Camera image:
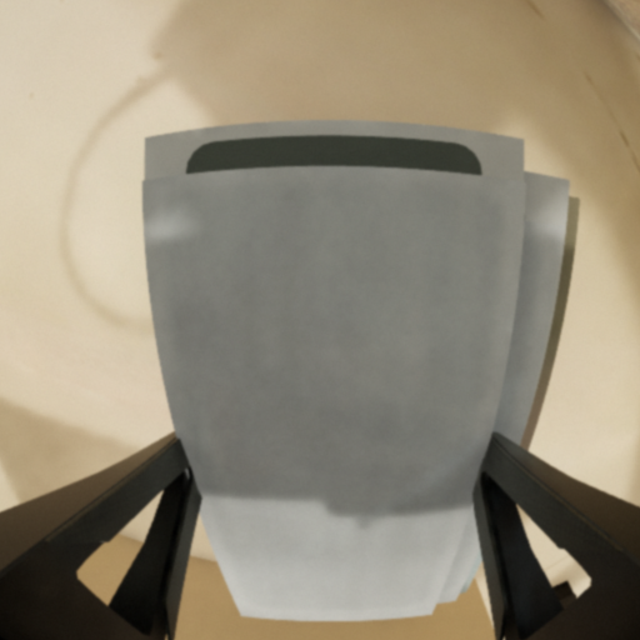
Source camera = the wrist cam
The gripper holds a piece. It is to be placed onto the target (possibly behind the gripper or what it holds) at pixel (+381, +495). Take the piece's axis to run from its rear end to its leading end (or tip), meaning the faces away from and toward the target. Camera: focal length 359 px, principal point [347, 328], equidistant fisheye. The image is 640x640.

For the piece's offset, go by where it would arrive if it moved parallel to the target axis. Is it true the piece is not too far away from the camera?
Yes

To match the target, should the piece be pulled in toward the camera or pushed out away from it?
Pushed out

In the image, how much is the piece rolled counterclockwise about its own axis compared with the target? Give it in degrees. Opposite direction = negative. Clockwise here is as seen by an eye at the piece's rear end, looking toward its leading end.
-0.6
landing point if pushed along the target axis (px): [334, 470]
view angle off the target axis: 47.5°

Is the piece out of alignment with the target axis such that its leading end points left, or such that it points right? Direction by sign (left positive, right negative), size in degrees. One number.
0.8
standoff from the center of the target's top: 0.5 cm

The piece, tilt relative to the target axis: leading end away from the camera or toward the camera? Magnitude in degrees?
away, 2.0°

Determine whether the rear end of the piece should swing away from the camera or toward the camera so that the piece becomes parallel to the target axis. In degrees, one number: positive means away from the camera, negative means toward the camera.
2.0
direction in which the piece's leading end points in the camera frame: [-0.03, -0.32, 0.95]
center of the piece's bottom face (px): [334, 482]
